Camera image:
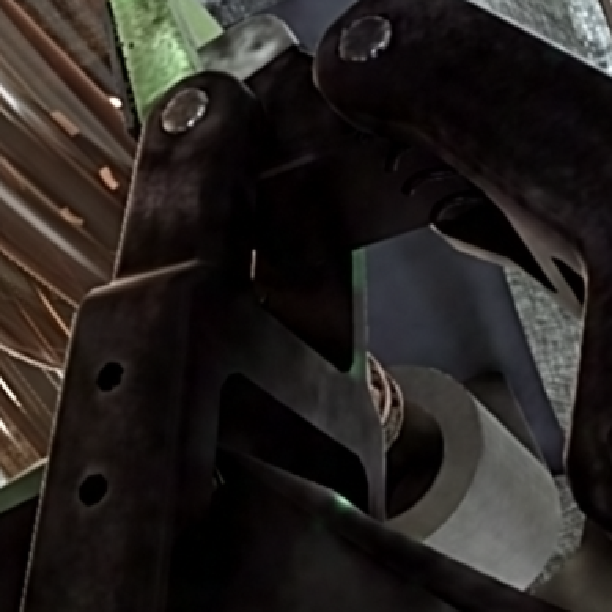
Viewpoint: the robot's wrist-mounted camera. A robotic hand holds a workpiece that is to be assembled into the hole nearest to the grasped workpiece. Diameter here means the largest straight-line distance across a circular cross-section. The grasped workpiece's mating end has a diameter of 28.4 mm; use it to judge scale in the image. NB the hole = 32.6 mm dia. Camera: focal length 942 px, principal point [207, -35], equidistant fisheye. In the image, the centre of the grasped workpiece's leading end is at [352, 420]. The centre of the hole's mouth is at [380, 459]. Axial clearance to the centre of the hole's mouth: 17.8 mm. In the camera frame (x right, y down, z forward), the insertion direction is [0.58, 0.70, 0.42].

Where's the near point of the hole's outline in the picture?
[425, 494]
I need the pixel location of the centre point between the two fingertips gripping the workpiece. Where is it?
[10, 99]
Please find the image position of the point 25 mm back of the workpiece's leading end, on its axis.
[299, 380]
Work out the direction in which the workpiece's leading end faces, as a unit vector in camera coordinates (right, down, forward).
[0.54, 0.67, 0.51]
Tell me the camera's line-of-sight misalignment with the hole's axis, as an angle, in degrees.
36
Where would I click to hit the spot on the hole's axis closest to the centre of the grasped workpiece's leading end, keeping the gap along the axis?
[343, 431]
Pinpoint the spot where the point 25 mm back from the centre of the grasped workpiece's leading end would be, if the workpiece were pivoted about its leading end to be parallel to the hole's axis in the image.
[293, 373]
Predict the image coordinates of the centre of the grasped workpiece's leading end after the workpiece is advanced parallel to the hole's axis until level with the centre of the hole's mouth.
[388, 449]
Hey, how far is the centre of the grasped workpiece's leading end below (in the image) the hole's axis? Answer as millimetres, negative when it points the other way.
-3.3
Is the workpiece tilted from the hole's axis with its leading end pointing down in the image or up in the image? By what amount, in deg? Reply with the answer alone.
1° up
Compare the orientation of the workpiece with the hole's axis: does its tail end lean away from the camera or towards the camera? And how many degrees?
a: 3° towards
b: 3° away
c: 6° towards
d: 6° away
c
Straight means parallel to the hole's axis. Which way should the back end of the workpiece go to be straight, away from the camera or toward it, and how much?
Away from the camera, 6 degrees.
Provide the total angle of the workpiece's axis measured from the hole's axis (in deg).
6
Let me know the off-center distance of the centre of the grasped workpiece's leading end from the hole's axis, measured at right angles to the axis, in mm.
3.3
